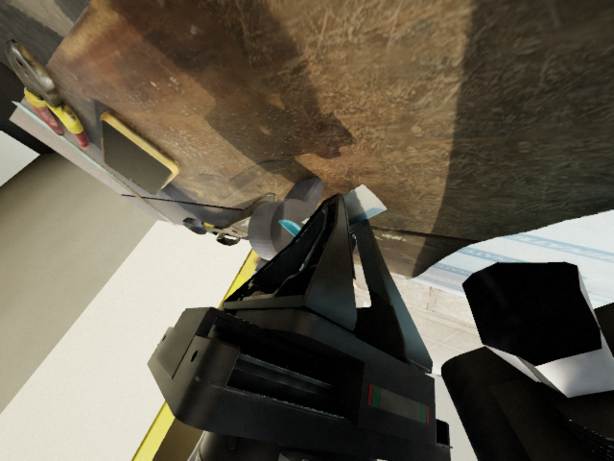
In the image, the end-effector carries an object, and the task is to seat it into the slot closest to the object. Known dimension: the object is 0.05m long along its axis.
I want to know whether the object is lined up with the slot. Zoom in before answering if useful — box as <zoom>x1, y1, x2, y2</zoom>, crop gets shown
<zoom>260, 160, 410, 310</zoom>
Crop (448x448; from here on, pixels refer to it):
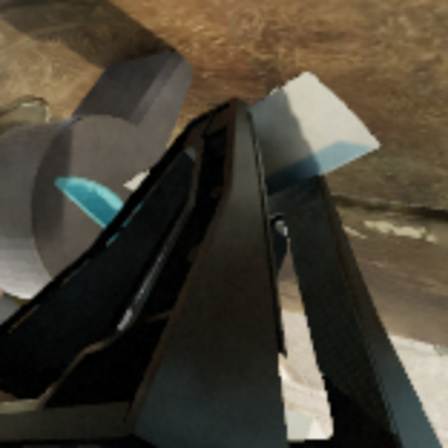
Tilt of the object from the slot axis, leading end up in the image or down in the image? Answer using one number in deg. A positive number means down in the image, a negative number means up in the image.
21.4
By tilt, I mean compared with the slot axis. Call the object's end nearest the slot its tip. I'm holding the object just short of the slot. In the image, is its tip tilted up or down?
Down
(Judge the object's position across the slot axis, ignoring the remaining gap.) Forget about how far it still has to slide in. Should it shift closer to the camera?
Yes
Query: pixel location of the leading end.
[160, 208]
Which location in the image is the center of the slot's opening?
[110, 211]
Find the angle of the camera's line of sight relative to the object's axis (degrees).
50.1 deg
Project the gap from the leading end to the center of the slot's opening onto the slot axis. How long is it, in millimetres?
7.8 mm
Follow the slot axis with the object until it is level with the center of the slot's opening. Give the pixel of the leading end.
[137, 208]
